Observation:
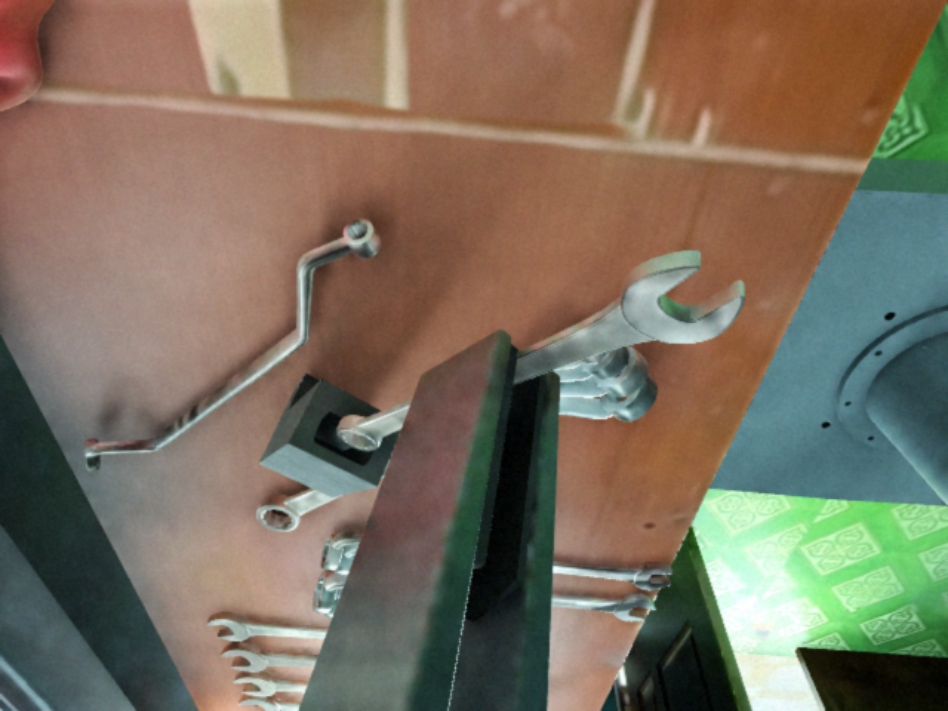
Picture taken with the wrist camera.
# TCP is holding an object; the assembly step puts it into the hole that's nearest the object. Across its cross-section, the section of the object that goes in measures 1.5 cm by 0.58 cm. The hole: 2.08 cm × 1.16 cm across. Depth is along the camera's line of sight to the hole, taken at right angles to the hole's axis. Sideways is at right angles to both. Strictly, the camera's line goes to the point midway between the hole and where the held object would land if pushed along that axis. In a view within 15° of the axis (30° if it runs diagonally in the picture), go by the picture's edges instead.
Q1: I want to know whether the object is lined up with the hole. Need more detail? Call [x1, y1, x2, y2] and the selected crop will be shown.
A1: [260, 370, 430, 540]
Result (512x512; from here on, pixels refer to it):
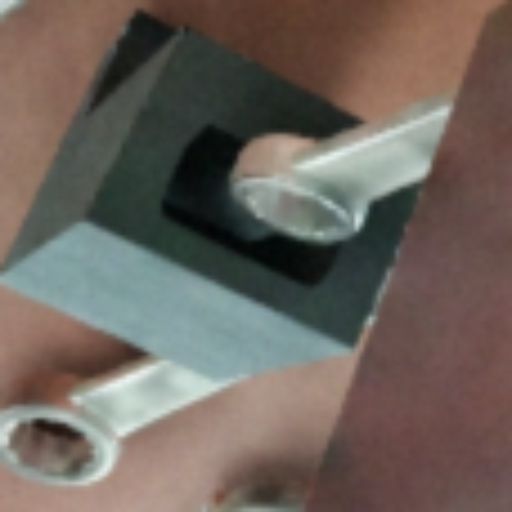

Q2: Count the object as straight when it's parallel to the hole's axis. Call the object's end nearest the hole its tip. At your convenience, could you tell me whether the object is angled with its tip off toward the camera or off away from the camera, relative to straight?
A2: Toward

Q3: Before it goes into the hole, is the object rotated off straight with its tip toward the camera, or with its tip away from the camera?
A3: It's rotated with its tip toward the camera.

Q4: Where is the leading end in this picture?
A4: (266, 203)

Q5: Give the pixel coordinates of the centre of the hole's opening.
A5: (260, 206)

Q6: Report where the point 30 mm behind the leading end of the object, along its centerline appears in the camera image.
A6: (417, 140)

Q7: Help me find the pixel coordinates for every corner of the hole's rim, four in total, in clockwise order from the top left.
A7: (200, 119), (361, 201), (319, 293), (152, 211)

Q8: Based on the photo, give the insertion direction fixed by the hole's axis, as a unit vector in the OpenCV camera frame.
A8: [-0.49, 0.28, 0.83]

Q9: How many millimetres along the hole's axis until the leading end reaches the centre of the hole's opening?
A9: 1.5 mm

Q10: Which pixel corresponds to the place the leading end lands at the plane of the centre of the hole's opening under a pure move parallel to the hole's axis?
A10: (262, 205)

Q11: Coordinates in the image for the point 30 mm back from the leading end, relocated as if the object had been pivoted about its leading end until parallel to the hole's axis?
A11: (359, 157)
